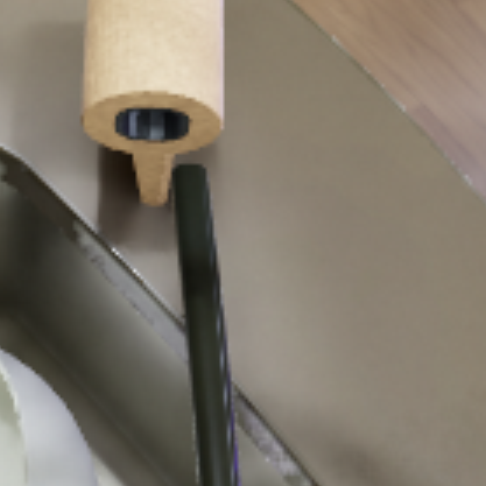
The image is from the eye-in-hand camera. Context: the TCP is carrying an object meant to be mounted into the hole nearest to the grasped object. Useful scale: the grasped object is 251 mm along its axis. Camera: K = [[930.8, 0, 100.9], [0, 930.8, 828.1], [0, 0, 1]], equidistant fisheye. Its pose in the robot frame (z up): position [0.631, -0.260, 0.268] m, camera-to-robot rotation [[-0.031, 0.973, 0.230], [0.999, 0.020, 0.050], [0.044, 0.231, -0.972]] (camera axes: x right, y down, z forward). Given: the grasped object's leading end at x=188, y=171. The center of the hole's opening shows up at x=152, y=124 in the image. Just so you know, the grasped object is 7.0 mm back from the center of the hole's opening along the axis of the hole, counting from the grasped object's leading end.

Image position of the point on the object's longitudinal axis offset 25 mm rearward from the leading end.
x=198, y=262

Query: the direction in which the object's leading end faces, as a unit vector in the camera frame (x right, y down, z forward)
[-0.04, -1.00, 0.00]

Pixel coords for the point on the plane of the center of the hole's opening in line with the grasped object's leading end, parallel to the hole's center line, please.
x=188, y=144

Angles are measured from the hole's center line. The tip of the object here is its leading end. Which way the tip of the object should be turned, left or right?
It should be turned to the right.

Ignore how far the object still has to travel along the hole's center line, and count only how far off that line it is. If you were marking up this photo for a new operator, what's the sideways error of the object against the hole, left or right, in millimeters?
Right, 7.6 mm

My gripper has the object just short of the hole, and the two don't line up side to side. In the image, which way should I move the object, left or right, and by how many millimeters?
Left, 7.6 mm

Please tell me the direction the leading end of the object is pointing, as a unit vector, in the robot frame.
[-0.97, -0.06, -0.23]

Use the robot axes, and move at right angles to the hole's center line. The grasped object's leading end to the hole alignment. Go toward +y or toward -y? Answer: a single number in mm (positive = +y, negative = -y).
-8.4

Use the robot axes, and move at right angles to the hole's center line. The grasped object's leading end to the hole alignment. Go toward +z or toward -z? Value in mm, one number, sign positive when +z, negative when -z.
+7.7

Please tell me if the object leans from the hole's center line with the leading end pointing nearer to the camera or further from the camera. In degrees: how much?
13° further

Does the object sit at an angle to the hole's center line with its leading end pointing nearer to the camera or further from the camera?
Further

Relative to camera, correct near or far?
Near

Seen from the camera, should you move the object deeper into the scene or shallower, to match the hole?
Shallower

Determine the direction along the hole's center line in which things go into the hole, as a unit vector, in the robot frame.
[-1.00, 0.00, 0.00]
